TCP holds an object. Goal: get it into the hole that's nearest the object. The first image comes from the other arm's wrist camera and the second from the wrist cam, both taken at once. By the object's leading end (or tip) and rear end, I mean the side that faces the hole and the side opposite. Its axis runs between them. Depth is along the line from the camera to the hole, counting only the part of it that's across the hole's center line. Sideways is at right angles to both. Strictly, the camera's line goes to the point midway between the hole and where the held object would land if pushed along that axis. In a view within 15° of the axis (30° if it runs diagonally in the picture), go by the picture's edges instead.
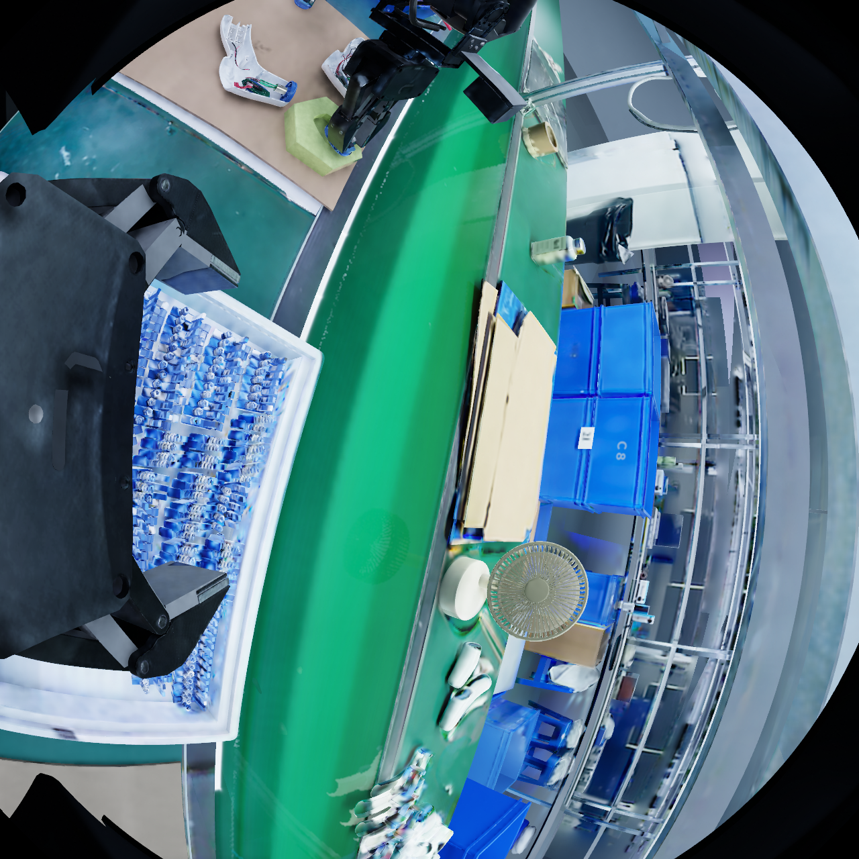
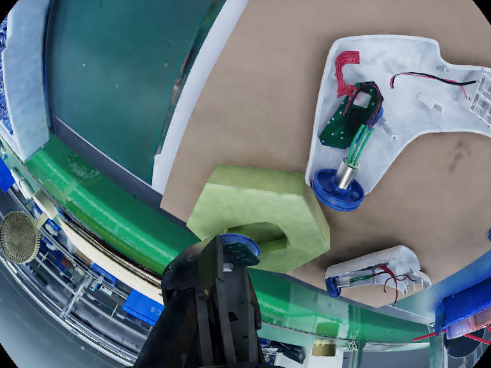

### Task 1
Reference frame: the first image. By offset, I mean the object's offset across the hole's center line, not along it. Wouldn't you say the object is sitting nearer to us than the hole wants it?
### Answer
Yes
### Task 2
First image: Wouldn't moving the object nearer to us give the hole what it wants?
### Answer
No
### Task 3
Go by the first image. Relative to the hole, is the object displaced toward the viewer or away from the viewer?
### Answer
Toward the viewer
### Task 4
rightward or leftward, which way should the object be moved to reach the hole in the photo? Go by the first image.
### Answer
leftward
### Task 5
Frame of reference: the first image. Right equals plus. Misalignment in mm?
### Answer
16.7 mm
